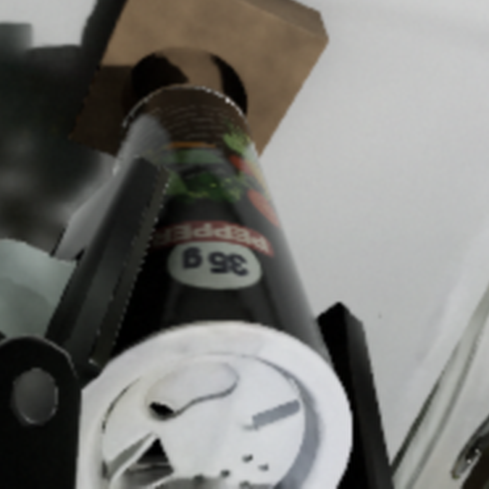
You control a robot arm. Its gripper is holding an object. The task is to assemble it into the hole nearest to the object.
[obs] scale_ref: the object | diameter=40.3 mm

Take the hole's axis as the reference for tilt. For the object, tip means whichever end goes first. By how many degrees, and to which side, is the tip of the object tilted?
6° to the left
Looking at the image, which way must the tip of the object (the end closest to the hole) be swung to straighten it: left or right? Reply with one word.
right
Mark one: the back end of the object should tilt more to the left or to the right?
left
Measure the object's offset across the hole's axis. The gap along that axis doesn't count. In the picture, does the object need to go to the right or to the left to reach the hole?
It needs to go to the left.
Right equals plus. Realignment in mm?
-3.3 mm
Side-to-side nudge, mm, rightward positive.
-3.3 mm
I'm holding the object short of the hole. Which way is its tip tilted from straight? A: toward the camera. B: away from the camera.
B
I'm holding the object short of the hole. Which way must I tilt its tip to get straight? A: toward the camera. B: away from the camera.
A
